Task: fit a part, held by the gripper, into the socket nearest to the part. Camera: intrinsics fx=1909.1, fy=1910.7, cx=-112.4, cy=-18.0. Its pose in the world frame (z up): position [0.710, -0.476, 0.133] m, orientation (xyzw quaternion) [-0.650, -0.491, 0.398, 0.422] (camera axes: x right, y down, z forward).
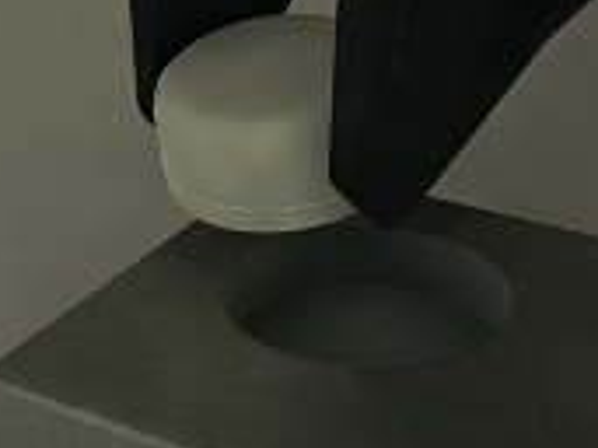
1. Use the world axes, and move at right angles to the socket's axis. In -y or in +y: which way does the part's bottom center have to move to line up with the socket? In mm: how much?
-y, 0.2 mm

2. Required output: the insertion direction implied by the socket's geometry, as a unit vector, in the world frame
[0.00, 0.00, -1.00]

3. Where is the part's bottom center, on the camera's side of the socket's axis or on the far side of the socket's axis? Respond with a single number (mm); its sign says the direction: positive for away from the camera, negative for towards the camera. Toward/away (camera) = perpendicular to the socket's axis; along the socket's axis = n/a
18.8

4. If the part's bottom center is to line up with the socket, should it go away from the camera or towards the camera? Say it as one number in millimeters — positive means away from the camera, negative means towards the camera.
-18.8

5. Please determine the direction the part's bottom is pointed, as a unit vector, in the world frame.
[-0.08, 0.17, -0.98]

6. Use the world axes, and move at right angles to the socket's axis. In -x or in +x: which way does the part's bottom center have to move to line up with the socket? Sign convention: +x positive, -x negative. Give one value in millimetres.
20.4

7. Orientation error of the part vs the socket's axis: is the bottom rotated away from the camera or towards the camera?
away

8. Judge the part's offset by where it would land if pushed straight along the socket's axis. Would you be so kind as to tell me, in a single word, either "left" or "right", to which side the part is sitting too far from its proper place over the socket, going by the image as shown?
left

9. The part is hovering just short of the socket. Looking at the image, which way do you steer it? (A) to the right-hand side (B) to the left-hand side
A

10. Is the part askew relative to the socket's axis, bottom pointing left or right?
right

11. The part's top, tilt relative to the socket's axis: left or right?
left

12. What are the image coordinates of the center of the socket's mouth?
(362, 291)

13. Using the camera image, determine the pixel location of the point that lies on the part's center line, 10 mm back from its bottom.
(273, 87)

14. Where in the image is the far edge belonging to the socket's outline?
(358, 226)

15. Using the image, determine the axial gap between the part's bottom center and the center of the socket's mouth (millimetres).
6.9 mm

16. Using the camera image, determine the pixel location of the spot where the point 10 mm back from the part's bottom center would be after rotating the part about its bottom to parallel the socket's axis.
(284, 80)

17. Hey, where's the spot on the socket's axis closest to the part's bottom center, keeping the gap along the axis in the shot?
(361, 233)

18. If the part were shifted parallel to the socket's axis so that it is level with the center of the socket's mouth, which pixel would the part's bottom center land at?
(289, 213)
